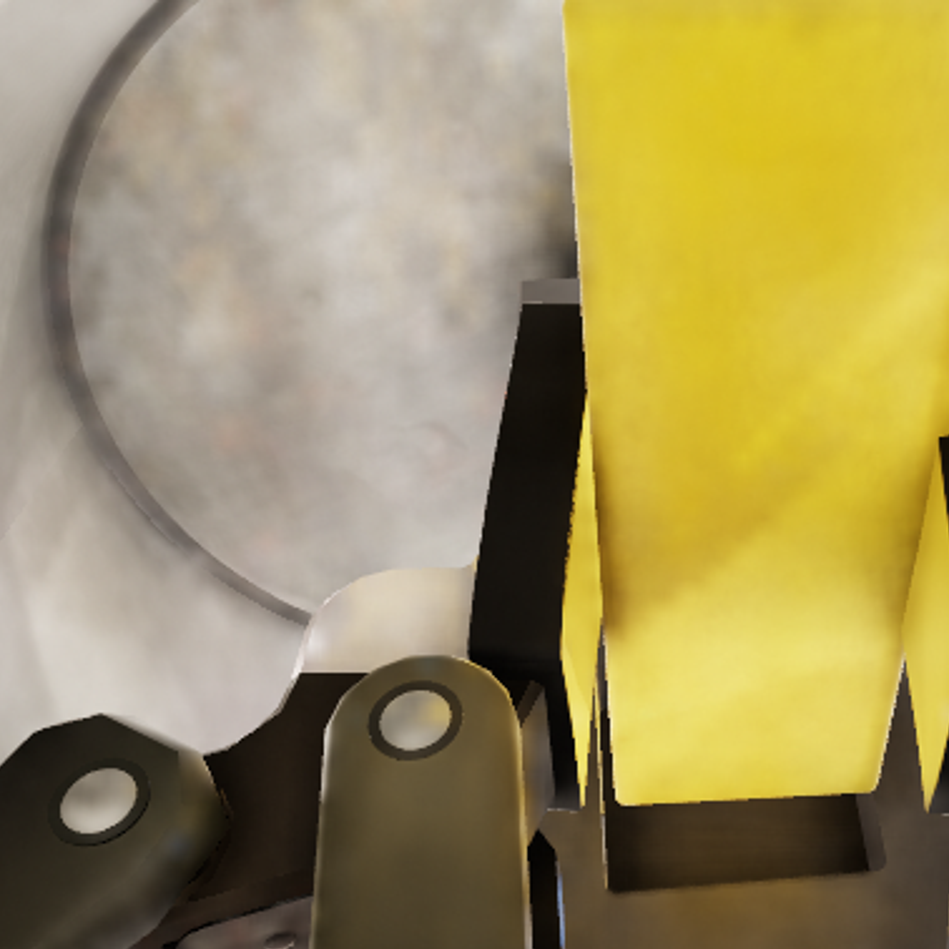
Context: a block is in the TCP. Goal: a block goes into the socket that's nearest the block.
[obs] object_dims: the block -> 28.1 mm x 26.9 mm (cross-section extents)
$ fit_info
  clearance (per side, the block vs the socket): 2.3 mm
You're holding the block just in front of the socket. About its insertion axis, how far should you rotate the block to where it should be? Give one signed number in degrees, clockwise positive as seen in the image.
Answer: -2°

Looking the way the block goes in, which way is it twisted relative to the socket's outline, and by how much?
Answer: Clockwise, 2°

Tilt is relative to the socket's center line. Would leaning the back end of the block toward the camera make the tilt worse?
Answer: No

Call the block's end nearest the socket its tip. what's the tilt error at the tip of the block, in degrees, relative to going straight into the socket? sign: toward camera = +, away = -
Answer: +5°

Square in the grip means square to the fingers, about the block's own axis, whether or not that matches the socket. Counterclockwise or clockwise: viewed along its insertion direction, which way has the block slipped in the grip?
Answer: It has slipped counterclockwise in the grip.

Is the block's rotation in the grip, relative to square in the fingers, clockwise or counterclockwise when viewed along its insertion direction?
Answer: Counterclockwise

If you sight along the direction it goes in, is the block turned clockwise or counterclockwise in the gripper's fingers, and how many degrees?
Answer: Counterclockwise, 6 degrees
